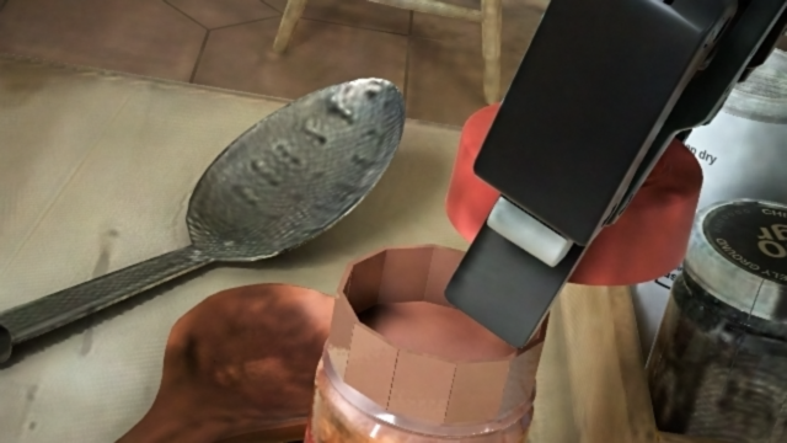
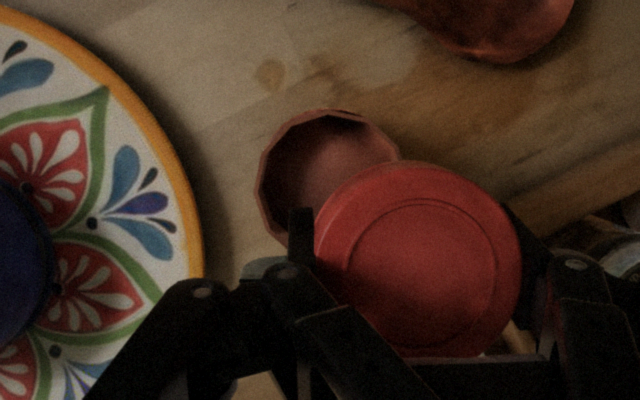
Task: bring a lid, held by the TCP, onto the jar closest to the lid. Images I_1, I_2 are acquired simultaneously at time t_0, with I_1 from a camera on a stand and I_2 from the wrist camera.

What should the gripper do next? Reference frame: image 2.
Move the lid 20.3 mm left and 17.6 mm toward the top of the picture. Then guide it straight on.
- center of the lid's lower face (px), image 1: (565,223)
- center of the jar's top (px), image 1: (444,300)
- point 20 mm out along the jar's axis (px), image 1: (460,226)
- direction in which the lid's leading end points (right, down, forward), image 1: [-0.15, 0.87, 0.47]
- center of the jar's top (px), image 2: (331,189)
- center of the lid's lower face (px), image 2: (404,257)
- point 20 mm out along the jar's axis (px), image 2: (334,197)
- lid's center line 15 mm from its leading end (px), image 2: (415,270)
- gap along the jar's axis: 19.4 mm
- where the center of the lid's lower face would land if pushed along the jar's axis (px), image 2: (393,242)
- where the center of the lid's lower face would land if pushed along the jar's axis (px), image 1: (548,293)

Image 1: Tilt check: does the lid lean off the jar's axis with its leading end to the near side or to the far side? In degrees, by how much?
1.5° to the near side
